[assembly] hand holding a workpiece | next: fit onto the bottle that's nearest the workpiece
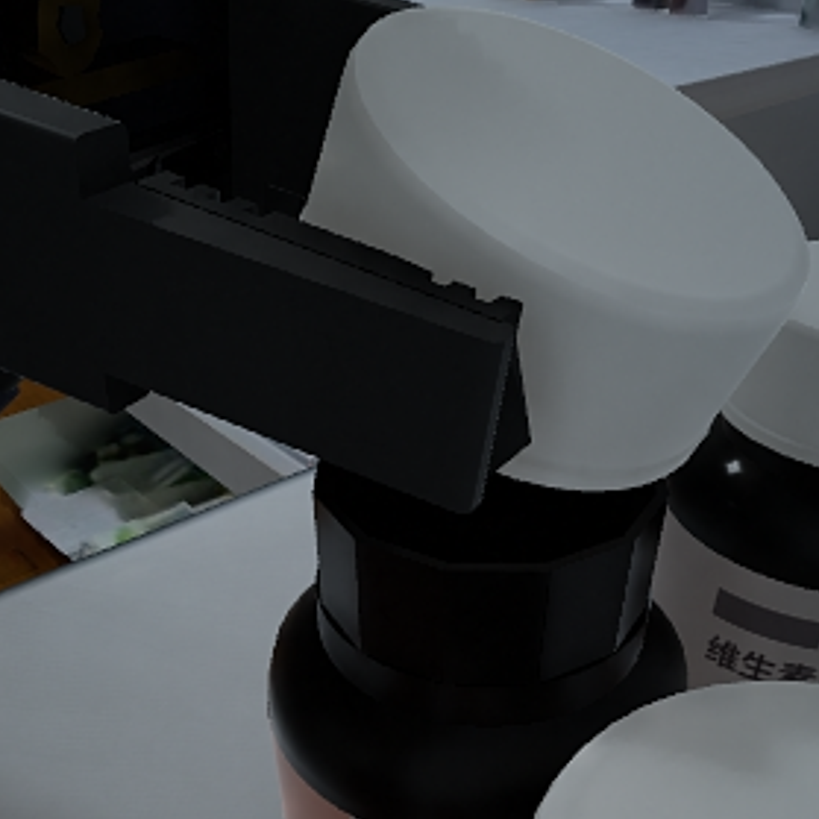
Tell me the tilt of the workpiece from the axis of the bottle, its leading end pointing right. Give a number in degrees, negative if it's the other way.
-20

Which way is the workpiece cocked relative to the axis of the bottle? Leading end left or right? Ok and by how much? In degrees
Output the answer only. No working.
20° left

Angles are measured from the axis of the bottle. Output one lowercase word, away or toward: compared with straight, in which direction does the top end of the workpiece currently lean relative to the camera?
toward

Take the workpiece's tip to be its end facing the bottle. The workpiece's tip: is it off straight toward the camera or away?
Away, by 11°.

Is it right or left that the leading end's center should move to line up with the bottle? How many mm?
2 mm left

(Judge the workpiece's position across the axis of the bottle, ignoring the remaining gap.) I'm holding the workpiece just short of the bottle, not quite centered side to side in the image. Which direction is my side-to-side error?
Rightward.

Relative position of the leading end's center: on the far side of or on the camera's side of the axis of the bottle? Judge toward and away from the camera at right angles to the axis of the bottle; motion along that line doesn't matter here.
far side
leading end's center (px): (509, 322)
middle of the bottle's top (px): (487, 469)
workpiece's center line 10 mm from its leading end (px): (551, 237)
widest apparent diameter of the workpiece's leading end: 454 px
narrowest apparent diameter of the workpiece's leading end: 250 px
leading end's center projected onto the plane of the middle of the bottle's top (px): (500, 464)
